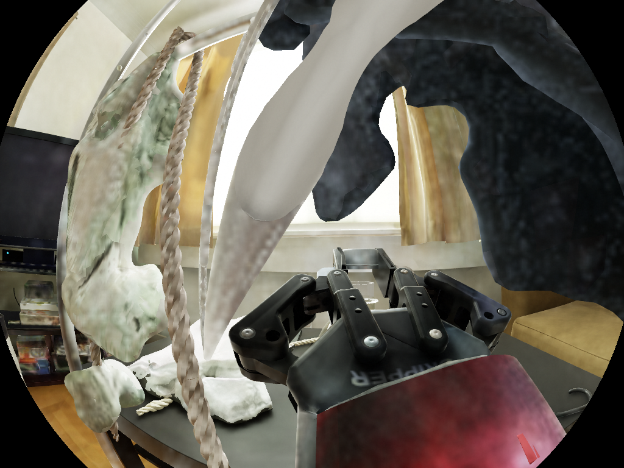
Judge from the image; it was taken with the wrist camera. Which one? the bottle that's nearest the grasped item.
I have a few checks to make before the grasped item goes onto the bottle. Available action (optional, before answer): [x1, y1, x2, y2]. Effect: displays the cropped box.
[290, 230, 390, 330]
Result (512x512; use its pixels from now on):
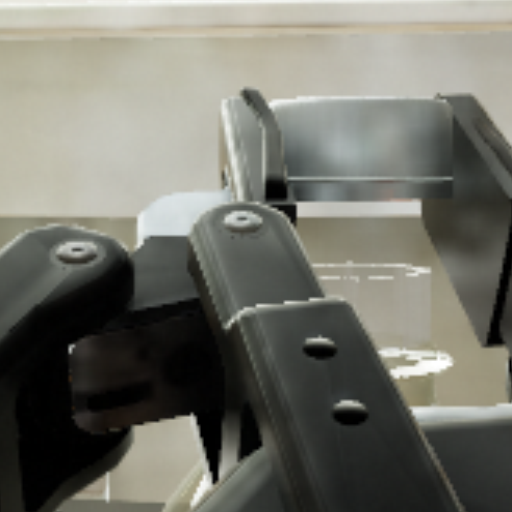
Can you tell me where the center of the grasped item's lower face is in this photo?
(356, 198)
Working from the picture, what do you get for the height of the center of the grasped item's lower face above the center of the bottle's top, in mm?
10.8
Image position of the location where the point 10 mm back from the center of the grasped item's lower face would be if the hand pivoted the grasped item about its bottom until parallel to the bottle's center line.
(356, 130)
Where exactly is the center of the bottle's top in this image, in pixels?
(352, 270)
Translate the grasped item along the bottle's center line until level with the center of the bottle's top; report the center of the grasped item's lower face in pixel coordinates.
(355, 272)
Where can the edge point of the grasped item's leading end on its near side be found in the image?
(356, 202)
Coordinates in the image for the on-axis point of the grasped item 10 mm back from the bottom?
(355, 130)
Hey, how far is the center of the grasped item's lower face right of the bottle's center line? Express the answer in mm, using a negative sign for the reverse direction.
0.4
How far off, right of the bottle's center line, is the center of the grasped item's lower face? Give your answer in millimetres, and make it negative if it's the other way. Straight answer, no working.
0.4
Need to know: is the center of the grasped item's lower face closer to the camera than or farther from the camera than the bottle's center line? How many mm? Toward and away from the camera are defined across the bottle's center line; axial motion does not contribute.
Unclear from this view: probably between 5.0 mm closer and 14.0 mm farther. A closer look or another angle would help.
